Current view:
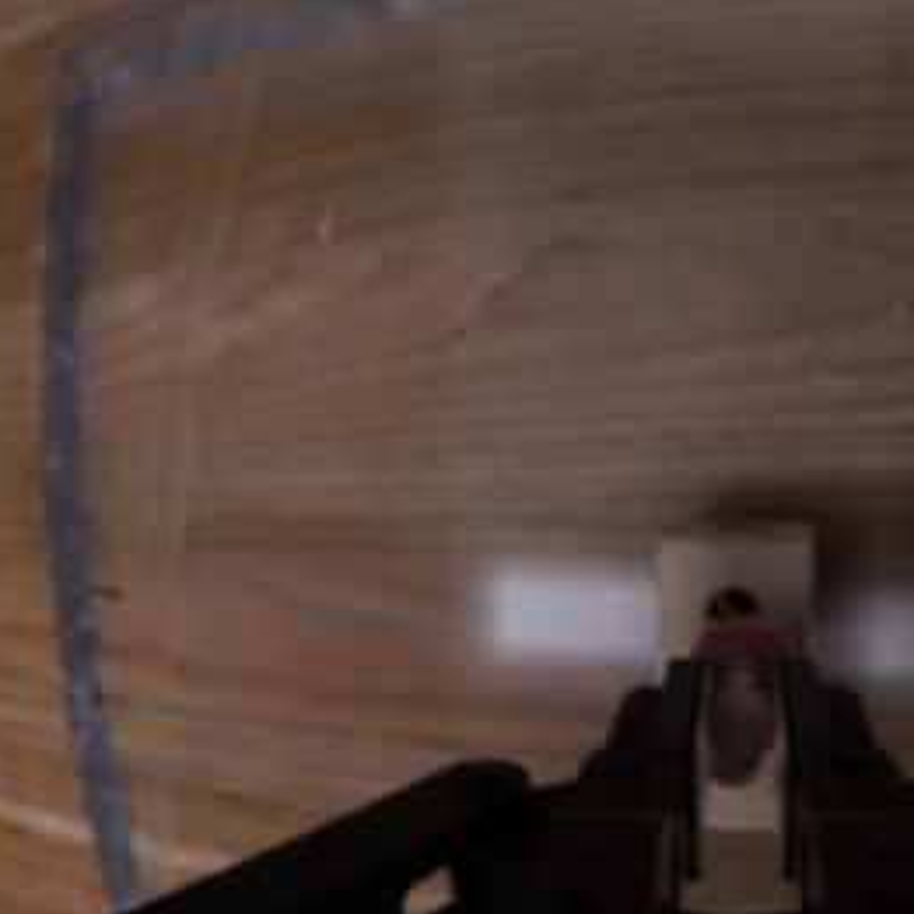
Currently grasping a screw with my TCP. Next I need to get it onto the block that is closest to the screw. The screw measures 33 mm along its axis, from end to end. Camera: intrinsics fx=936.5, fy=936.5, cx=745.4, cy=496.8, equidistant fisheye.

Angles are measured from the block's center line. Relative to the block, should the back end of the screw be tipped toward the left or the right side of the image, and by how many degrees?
Toward the left side, 5 degrees

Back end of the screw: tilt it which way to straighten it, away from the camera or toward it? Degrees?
Away from the camera, 4°

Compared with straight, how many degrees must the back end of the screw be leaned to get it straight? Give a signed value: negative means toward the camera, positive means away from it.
+4°

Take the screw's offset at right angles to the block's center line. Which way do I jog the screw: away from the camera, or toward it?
away
